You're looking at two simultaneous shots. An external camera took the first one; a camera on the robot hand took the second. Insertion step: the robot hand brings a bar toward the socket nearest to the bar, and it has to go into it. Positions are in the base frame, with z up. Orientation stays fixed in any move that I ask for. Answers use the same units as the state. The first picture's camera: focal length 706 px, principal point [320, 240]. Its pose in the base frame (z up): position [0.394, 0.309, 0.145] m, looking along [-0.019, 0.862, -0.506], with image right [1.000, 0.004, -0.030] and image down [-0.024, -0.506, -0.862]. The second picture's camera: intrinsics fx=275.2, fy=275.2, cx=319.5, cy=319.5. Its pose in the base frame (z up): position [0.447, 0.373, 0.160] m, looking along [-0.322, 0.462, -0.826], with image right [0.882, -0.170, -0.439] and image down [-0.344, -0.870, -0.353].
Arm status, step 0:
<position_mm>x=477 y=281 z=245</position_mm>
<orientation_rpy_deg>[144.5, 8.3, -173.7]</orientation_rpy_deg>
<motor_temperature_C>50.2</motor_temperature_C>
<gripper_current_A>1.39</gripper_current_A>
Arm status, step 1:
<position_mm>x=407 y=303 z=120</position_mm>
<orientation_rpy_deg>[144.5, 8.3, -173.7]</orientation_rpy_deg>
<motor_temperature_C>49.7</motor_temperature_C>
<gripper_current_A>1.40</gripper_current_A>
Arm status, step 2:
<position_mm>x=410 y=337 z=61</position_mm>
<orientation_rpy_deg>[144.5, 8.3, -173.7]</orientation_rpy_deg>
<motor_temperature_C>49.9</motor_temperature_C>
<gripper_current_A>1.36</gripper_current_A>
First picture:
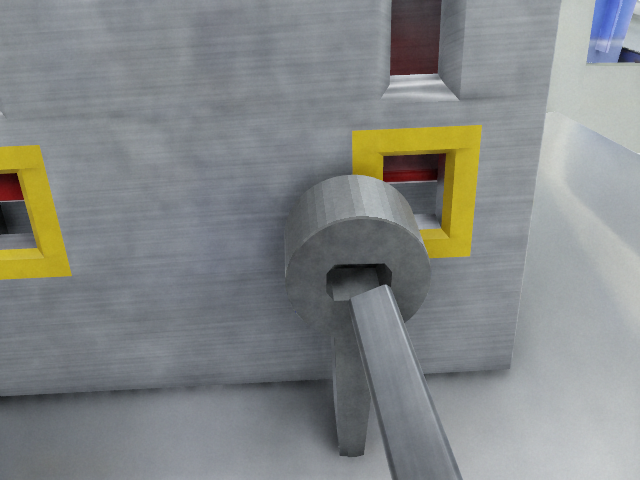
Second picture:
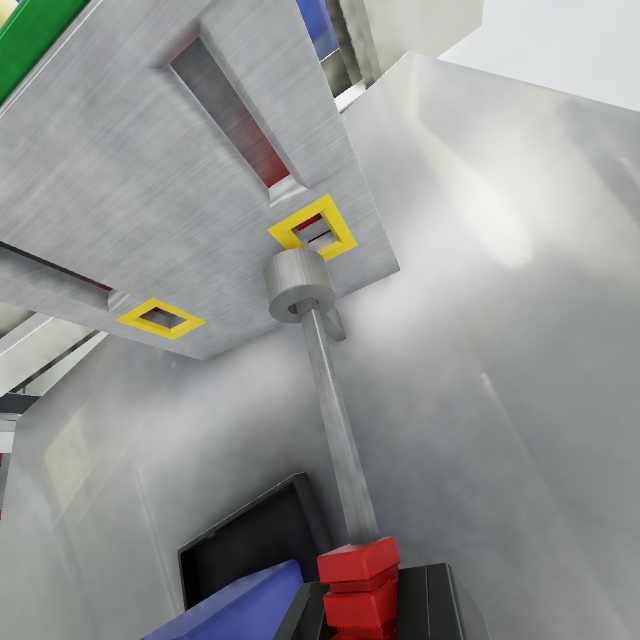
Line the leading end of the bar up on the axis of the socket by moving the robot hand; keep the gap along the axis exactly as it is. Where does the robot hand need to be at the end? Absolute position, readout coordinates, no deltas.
x=408 y=337 z=62
